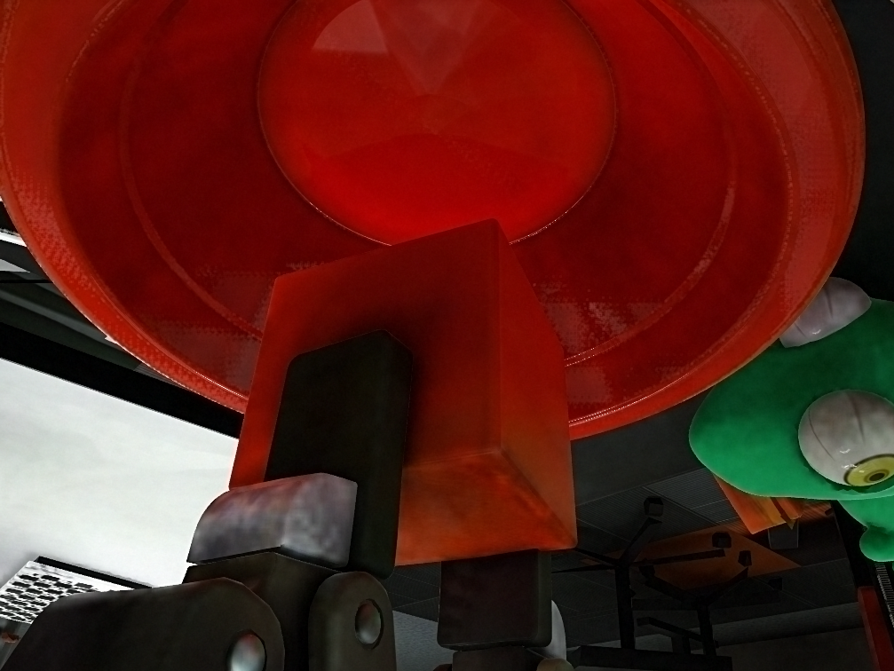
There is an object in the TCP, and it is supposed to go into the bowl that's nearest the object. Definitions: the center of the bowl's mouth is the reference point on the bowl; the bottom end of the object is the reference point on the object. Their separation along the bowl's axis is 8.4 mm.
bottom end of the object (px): (428, 313)
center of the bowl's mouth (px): (425, 278)
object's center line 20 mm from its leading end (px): (423, 394)
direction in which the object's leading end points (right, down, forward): [0.03, -0.82, 0.57]
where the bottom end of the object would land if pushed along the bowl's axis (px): (430, 283)
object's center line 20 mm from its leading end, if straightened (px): (421, 394)
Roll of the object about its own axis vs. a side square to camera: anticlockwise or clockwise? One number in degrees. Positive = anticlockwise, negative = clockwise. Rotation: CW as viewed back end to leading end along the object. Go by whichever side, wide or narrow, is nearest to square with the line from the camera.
27
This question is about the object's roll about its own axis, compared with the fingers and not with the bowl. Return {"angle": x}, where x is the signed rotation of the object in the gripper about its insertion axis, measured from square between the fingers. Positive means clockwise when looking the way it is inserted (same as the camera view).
{"angle": 8}
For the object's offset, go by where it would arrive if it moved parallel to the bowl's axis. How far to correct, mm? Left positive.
1 mm
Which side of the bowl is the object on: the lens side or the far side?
the far side
